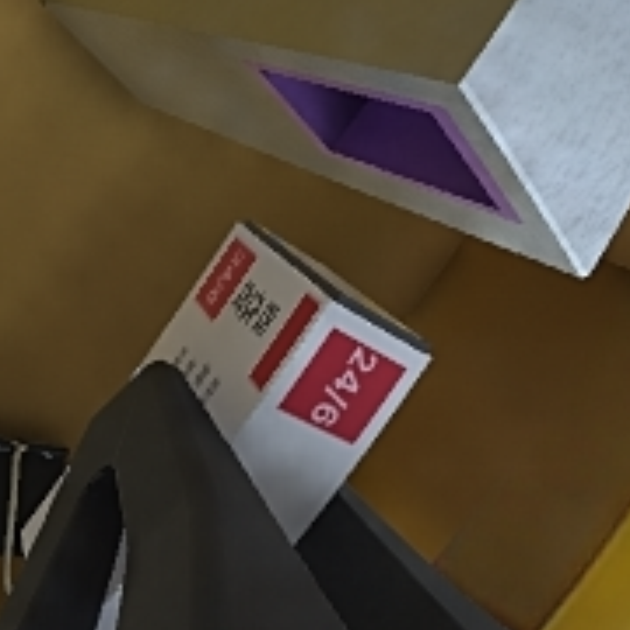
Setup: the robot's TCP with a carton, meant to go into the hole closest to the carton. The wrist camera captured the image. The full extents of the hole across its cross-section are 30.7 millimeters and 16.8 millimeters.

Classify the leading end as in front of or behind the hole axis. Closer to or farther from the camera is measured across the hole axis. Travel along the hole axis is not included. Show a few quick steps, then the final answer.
Leading end at (331, 276), hole at (371, 135)
Gap along the axis ≈ 15.3 mm
Pushed straight in, it lands at (408, 173)
Its miss has a component of 8.3 px away from the viewer
Scale that way ≈ 2.53 px/mm
Offset = 8.3 / 2.53 = 3.3 mm
Answer: behind
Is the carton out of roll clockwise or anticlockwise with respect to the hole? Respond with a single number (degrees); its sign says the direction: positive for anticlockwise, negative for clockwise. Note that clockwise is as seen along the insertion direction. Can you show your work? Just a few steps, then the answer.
Across its leading end, its midline runs from (283, 247) to (376, 303)
Matched to the hole, that would run from (289, 251) to (369, 299)
So it's rolled about 12° anticlockwise
Answer: +12
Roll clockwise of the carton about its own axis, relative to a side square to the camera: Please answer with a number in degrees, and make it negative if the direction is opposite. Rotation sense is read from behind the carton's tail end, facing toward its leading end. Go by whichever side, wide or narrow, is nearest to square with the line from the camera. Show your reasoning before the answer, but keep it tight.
Across its leading end, its midline runs from (283, 247) to (376, 303)
Square to the camera, that would run from (278, 241) to (384, 311)
So it's rolled about 31° clockwise
Answer: +31
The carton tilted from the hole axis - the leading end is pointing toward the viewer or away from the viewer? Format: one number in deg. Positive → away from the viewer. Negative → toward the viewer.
-10
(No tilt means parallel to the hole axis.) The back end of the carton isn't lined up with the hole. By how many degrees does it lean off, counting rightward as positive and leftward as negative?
+4°
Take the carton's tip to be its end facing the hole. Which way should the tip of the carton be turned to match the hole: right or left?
Right
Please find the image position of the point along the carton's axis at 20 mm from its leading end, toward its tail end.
(233, 418)
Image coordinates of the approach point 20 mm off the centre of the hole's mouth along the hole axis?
(264, 273)
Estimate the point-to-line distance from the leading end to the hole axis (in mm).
7.0
